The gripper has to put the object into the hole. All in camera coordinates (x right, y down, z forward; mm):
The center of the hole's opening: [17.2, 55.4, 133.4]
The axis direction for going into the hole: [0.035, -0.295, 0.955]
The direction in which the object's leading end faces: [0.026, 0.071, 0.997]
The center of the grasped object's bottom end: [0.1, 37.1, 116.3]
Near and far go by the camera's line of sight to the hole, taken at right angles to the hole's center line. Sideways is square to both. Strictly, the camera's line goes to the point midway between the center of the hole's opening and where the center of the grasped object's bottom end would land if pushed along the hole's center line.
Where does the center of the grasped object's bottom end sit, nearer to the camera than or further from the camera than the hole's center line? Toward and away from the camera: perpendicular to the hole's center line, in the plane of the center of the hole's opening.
Nearer
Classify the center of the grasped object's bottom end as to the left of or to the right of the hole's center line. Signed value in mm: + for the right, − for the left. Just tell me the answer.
-15.3
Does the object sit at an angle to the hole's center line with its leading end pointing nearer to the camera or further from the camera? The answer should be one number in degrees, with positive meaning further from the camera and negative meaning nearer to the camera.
+21
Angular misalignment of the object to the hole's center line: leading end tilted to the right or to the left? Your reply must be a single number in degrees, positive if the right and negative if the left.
-2
